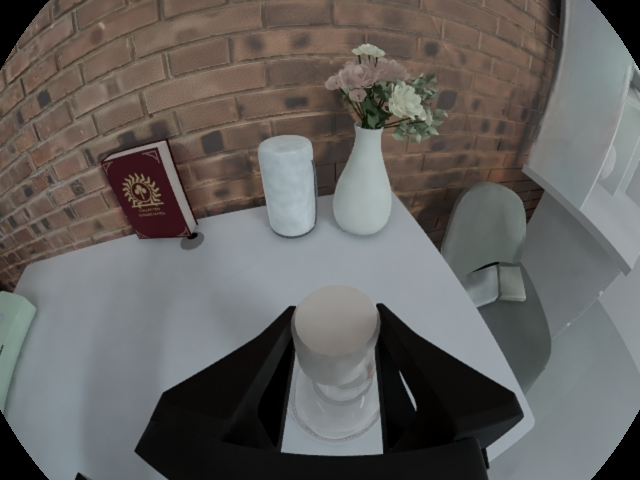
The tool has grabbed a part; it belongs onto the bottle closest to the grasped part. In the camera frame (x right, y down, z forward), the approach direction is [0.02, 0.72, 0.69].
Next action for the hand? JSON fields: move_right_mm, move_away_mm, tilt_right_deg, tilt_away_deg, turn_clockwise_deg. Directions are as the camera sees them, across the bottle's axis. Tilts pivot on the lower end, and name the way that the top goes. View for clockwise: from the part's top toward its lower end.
{"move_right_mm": 6.4, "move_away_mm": -2.7, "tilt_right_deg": 1, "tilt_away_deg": -5, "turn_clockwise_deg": 0}
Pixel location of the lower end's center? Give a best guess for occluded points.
(334, 349)
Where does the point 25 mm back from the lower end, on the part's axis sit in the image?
(335, 323)
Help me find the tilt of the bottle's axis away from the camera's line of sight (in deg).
18°
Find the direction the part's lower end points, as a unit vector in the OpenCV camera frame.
[0.03, 0.77, 0.63]
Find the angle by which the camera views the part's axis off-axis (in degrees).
26°
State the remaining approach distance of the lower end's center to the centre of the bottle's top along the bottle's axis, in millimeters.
9.7 mm
